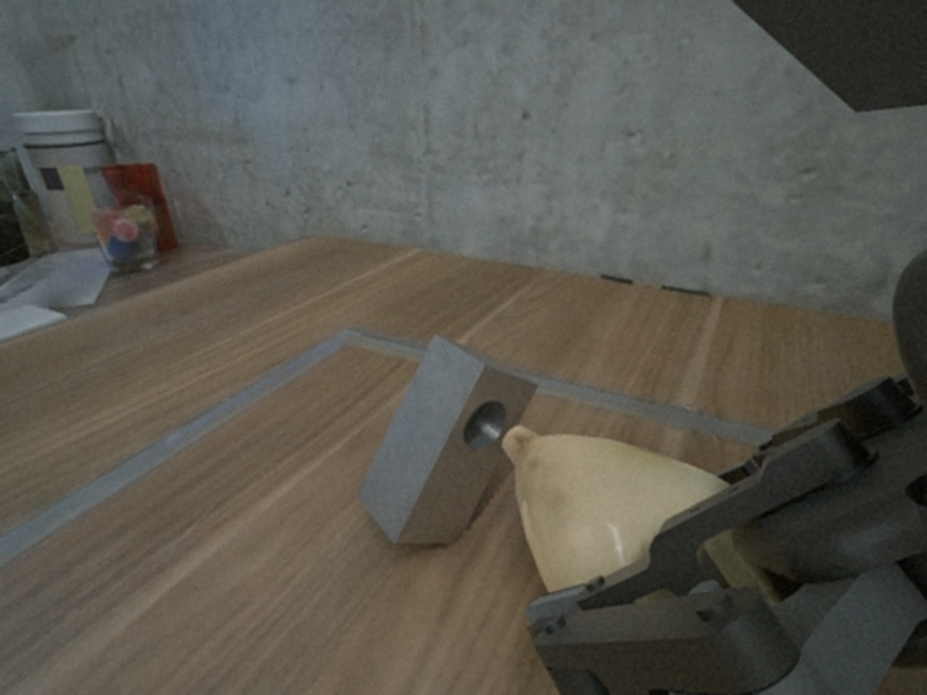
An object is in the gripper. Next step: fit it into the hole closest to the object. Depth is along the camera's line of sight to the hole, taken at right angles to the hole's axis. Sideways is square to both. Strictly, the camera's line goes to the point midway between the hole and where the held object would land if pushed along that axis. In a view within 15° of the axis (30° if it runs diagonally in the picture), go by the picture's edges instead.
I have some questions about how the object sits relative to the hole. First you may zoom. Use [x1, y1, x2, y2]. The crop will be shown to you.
[400, 350, 660, 610]
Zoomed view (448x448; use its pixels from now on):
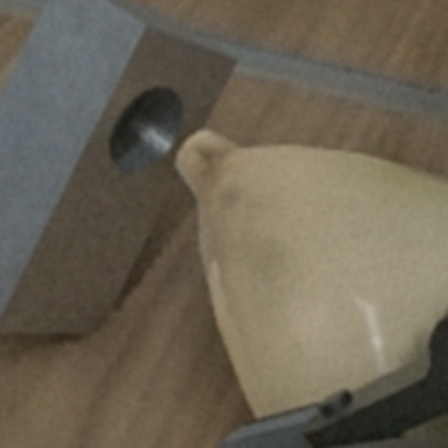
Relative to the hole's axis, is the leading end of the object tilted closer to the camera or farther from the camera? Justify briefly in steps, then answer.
If it were straight, the object would be seen about 55° from end-on
It's seen about 60° from end-on
Its rear end leans 60 - 55 = 5° farther from the camera, so its leading end points closer to the camera
=> Closer
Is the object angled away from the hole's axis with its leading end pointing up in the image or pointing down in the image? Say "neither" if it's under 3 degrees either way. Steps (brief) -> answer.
Leading end at [192, 148]
50 mm back along its center line: [355, 296]
If it were straight, that would be at [361, 273]
The difference has a component of 22.3 px down in the image
At about 5.06 px/mm, that's 22.3 / 5.06 = 4.4 mm
Its rear end leans asin(4.4 / 50) = 5° that way, so its leading end points up in the image
=> Up
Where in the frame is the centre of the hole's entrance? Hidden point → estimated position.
[147, 129]
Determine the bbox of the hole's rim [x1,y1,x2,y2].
[109, 86, 183, 172]
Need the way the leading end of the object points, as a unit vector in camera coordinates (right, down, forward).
[-0.59, -0.48, 0.64]
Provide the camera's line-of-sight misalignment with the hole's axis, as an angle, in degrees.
52
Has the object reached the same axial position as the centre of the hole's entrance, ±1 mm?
No
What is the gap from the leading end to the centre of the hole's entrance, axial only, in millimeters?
12.2
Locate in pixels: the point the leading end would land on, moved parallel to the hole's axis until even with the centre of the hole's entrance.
[159, 123]
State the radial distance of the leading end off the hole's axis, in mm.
3.9
